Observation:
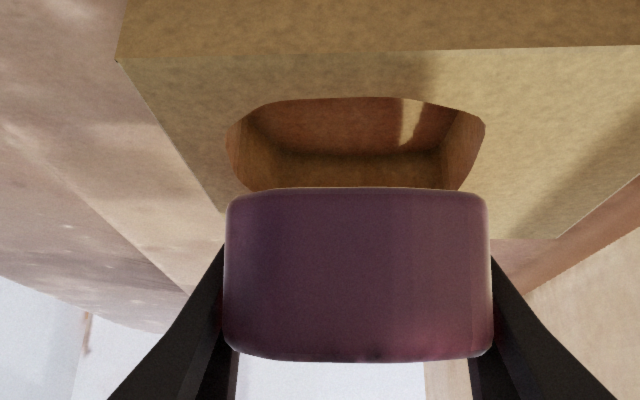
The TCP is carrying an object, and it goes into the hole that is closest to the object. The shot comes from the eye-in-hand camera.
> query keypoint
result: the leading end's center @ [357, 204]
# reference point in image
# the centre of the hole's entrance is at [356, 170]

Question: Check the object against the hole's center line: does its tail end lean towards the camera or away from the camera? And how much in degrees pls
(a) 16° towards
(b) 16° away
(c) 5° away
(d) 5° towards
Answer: b

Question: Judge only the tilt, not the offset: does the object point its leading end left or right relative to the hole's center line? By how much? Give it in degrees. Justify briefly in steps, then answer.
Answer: Leading end at [357, 204]
30 mm back along its center line: [358, 317]
If it were straight, that would be at [360, 316]
The difference has a component of 1.7 px left
At about 3.94 px/mm, that's 1.7 / 3.94 = 0.4 mm
Its tail end leans asin(0.4 / 30) = 1° that way, so its leading end points right
Answer: 1° right

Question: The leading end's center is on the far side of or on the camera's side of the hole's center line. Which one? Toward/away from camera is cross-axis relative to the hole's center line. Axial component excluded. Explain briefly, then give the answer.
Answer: Leading end at [357, 204], hole at [356, 170]
Gap along the axis ≈ 8.2 mm
Pushed straight in, it lands at [357, 177]
Its miss has a component of 6.3 px away from the camera
Scale that way ≈ 1.63 px/mm
Offset = 6.3 / 1.63 = 3.9 mm
Answer: Far side
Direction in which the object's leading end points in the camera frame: [0.00, -0.99, 0.13]
